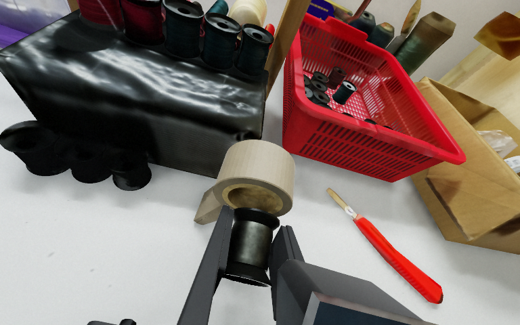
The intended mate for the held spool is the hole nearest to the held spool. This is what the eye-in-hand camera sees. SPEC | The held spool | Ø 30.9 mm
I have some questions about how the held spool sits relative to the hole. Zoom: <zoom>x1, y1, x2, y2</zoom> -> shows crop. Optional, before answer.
<zoom>180, 165, 340, 325</zoom>
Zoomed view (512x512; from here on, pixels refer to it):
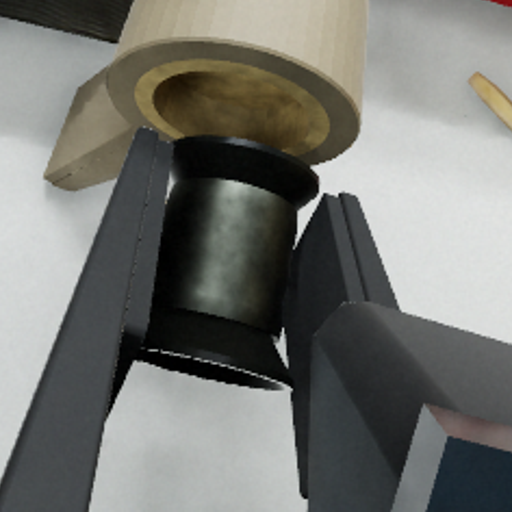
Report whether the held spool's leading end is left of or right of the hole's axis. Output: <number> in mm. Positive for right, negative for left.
4
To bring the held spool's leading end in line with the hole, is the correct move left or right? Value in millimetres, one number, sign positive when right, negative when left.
-4
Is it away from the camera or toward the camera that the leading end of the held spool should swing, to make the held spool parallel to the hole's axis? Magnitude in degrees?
away, 3 degrees
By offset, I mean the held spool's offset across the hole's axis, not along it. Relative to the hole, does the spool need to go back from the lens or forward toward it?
Forward toward the lens, 5 mm.
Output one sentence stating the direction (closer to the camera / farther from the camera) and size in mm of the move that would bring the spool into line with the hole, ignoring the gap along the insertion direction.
Move it 5 mm closer to the camera.
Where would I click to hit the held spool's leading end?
(241, 170)
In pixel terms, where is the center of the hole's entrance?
(230, 115)
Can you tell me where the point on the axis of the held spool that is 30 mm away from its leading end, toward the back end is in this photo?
(204, 342)
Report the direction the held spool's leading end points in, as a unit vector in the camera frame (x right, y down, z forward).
[0.19, -0.79, 0.59]
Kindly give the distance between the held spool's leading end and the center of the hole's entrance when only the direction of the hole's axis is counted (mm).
9 mm
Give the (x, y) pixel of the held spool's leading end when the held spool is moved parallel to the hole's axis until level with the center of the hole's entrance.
(248, 131)
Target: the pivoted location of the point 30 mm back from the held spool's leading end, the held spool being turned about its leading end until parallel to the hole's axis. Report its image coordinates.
(208, 341)
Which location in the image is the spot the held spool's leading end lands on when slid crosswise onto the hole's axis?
(222, 155)
